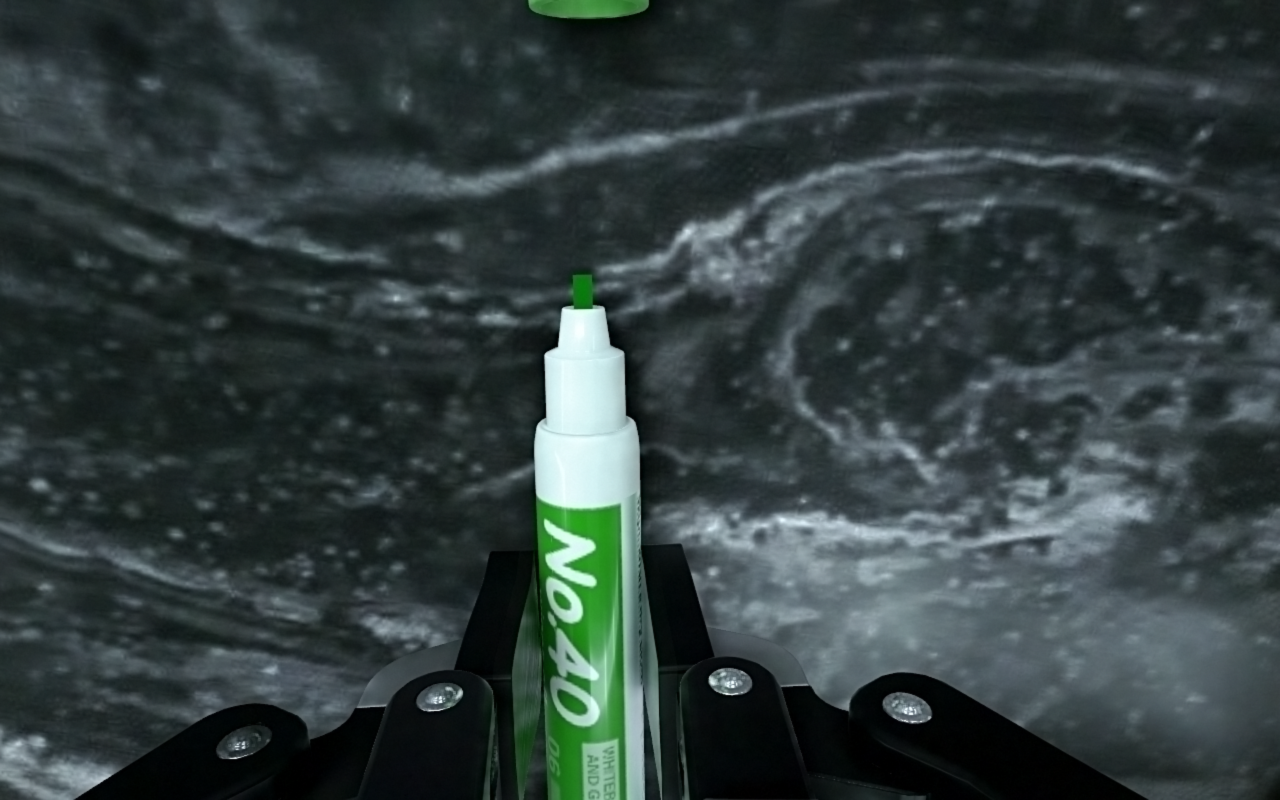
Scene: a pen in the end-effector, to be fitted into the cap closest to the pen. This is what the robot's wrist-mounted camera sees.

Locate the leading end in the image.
(582, 274)

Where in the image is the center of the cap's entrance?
(589, 8)

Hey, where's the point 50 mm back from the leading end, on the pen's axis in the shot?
(590, 582)

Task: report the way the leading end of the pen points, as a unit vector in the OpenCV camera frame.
[-0.01, -0.97, -0.24]

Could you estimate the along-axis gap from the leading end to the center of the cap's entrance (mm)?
34.8 mm

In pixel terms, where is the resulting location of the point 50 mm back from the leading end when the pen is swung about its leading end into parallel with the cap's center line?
(595, 570)

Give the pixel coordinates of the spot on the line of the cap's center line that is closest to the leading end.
(598, 275)

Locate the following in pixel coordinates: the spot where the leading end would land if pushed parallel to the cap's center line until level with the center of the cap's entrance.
(570, 11)

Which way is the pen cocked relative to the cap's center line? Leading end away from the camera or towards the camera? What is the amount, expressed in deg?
Away, 4.6°

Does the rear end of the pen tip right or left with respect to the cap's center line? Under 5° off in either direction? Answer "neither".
neither

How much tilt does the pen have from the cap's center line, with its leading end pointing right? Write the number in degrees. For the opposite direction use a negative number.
+0.9

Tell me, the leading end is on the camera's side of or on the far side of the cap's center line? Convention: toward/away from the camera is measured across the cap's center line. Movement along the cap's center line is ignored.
Far side

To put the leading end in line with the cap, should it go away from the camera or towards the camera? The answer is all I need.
Towards
